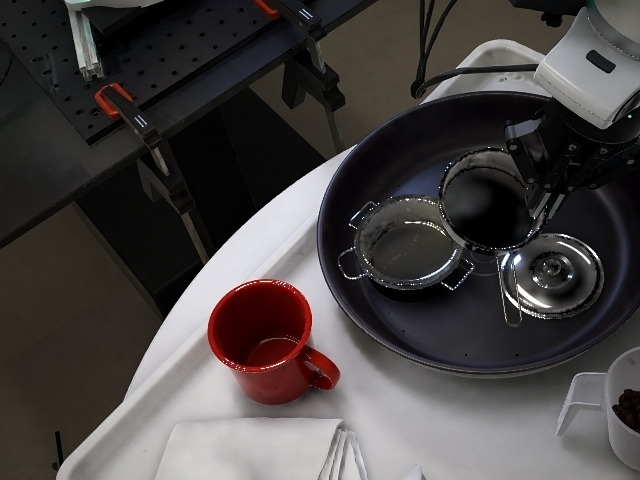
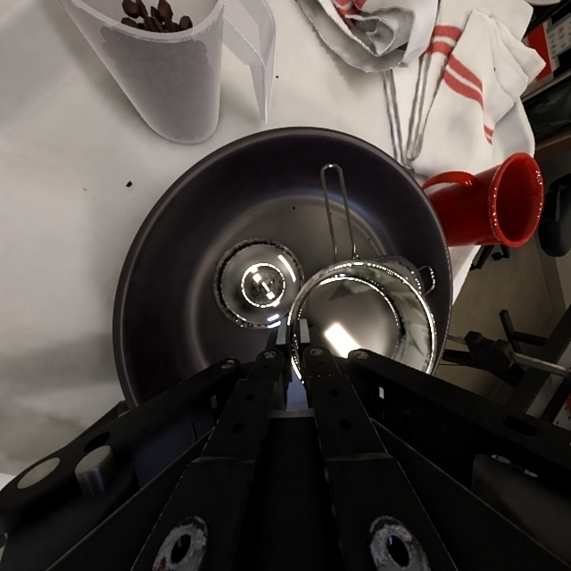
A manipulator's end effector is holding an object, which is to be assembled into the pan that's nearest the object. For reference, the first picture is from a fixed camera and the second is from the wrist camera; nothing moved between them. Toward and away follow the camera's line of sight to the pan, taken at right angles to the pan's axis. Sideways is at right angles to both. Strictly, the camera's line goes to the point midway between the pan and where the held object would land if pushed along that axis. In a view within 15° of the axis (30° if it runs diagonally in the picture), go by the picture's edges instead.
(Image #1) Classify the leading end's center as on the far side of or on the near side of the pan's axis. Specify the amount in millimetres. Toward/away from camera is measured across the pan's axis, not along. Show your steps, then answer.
Image #1: leading end at (487, 209), pan at (486, 219)
Image #2: leading end at (347, 329), pan at (336, 324)
Let g be the gap along the axis, d the offset away from image #1's camera, and s the offset to the right in image #1
s ≈ 2.0 mm
In image #1 it looks 8.4 mm out along the axis: 0.58 g + 0.82 d = 8.4
In image #2 it looks -1.1 mm across the axis (down is positive): 0.86 d + 0.5 s = -1.1
Solving: g = 17.9 mm, d = -2.4 mm
Answer: near side, 2.4 mm
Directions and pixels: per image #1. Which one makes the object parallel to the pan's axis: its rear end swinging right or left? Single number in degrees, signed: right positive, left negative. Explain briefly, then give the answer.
Leading end at (487, 209)
20 mm back along its center line: (493, 200)
If it were straight, that would be at (487, 196)
The difference has a component of 5.9 px right
At about 1.16 px/mm, that's 5.9 / 1.16 = 5.1 mm
Its rear end leans asin(5.1 / 20) = 15° that way, so its leading end points left
Answer: -15
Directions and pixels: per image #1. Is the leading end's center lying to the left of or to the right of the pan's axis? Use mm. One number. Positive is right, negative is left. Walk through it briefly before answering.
Leading end at (487, 209), pan at (486, 219)
Gap along the axis ≈ 18.0 mm
Pushed straight in, it lands at (488, 221)
Its miss has a component of 2.3 px right
Scale that way ≈ 1.12 px/mm
Offset = 2.3 / 1.12 = 2.1 mm
Answer: 2.1
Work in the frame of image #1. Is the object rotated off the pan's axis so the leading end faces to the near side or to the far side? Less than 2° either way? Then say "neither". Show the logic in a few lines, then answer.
Leading end at (487, 209)
20 mm back along its center line: (493, 200)
If it were straight, that would be at (487, 196)
The difference has a component of 4.2 px to the near side
At about 0.92 px/mm, that's 4.2 / 0.92 = 4.6 mm
Its rear end leans asin(4.6 / 20) = 13° that way, so its leading end points to the far side
Answer: far side
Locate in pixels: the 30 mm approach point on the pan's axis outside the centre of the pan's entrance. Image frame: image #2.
(360, 337)
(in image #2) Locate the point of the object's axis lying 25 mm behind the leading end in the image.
(363, 334)
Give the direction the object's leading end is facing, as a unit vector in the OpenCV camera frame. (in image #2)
[-0.04, 0.12, 0.99]
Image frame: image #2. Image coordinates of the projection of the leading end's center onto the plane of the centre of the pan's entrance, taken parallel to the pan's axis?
(334, 322)
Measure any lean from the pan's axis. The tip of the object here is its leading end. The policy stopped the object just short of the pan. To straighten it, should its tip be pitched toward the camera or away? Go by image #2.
Its tip should be pitched toward the camera.
